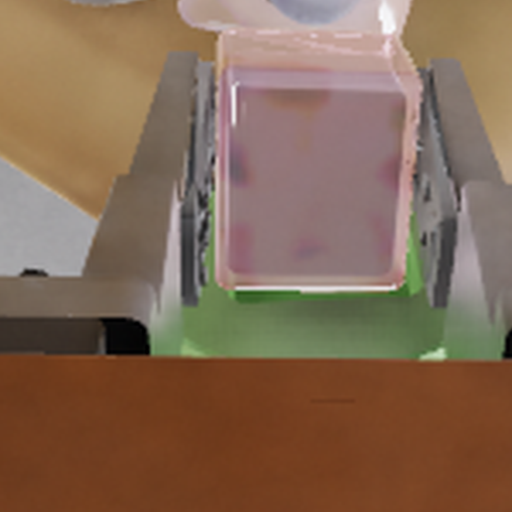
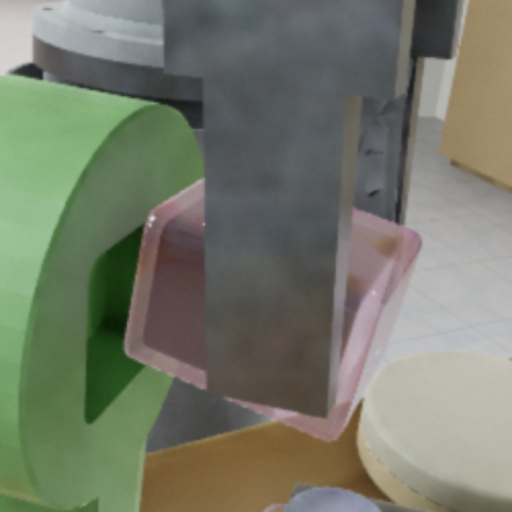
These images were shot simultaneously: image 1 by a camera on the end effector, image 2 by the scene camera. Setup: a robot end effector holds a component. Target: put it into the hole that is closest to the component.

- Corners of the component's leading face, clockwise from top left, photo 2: (143, 209), (231, 156), (203, 286), (117, 361)
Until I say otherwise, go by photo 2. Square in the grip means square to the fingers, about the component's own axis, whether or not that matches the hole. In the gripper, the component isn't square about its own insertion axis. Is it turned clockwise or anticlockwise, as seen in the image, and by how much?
anticlockwise, 3°
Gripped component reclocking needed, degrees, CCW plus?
-3°
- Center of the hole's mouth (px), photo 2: (134, 307)
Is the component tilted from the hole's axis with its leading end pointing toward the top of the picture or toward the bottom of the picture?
Up
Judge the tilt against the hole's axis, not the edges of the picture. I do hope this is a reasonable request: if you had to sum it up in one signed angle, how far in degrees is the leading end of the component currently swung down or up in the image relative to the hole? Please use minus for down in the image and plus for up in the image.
+8°
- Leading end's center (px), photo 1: (305, 258)
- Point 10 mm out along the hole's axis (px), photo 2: (196, 322)
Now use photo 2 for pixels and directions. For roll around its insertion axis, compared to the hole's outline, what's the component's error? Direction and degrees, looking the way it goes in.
Counterclockwise 2°
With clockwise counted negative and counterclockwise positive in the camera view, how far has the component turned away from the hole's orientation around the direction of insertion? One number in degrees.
+2°
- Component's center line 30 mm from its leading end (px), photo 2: (362, 326)
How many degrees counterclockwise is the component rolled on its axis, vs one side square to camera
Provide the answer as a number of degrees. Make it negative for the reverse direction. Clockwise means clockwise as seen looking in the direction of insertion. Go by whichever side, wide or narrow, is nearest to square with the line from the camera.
+30
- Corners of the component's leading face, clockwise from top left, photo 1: (214, 224), (384, 227), (406, 294), (214, 293)
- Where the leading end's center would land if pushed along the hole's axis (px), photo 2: (146, 246)
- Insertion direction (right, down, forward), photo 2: [-0.96, -0.22, 0.16]
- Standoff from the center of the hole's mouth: 5.1 mm
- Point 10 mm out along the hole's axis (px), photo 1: (321, 200)
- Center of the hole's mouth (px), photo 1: (322, 252)
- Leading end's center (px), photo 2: (177, 253)
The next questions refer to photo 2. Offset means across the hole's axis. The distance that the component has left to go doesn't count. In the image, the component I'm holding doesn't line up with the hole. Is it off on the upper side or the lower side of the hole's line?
upper
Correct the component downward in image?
Yes
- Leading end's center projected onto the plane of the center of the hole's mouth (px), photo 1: (306, 285)
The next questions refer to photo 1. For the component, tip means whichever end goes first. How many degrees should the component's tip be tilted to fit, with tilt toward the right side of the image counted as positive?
4°
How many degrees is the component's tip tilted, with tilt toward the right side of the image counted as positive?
-4°
